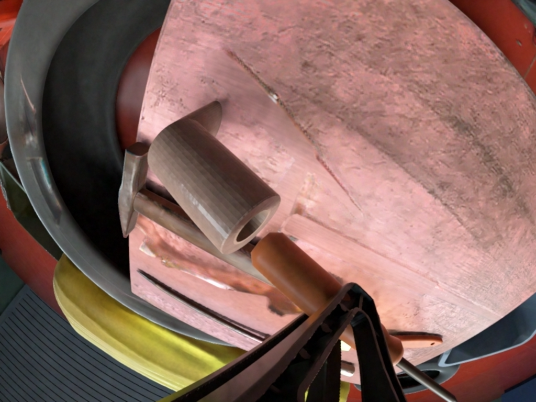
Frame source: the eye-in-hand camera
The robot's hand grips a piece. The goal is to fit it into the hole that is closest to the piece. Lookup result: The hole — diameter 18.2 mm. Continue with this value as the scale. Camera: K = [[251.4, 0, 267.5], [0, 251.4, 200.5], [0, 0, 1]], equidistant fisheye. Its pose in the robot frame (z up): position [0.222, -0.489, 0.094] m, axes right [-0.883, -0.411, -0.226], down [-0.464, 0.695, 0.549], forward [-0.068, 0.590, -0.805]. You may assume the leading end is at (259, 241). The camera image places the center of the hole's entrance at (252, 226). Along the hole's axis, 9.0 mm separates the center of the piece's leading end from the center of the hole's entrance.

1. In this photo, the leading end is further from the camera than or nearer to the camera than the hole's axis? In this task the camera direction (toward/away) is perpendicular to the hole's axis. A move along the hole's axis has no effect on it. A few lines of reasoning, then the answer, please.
Leading end at (259, 241), hole at (252, 226)
Gap along the axis ≈ 9.0 mm
Pushed straight in, it lands at (242, 224)
Its miss has a component of 8.8 px nearer to the camera
Scale that way ≈ 0.71 px/mm
Offset = 8.8 / 0.71 = 12.4 mm
Answer: nearer
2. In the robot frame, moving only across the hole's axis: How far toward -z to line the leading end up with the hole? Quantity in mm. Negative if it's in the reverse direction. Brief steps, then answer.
Move to the right ≈ 2.4 mm, along [-0.31, -0.70, -0.64]
Move further from the camera ≈ 12.5 mm, along [-0.30, 0.71, -0.63]
z: 2.4 × -0.64 + 12.5 × -0.63 = -9.4 mm
Answer: +9.4
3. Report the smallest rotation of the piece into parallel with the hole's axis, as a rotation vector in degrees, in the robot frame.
[3, 11, 7]
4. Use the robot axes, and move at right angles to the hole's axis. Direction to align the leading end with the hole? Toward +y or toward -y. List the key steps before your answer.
Move to the right ≈ 2.4 mm, along [-0.31, -0.70, -0.64]
Move further from the camera ≈ 12.5 mm, along [-0.30, 0.71, -0.63]
y: 2.4 × -0.7 + 12.5 × 0.71 = 7.2 mm
Answer: +y
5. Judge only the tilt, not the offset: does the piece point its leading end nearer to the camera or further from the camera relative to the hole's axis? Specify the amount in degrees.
13 degrees nearer
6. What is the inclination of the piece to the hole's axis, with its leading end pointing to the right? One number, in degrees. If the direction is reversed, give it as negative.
-2
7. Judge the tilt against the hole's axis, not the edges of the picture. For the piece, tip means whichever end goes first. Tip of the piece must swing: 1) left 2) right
2
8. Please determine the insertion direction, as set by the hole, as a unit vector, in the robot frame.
[0.90, 0.00, -0.43]
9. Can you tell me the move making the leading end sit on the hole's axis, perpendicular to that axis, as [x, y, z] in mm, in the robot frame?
[-4.5, 7.3, -9.4]
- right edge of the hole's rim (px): (268, 210)
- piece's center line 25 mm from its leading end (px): (309, 286)
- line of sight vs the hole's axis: 75 degrees
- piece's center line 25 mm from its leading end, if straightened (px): (309, 290)
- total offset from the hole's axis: 12.7 mm
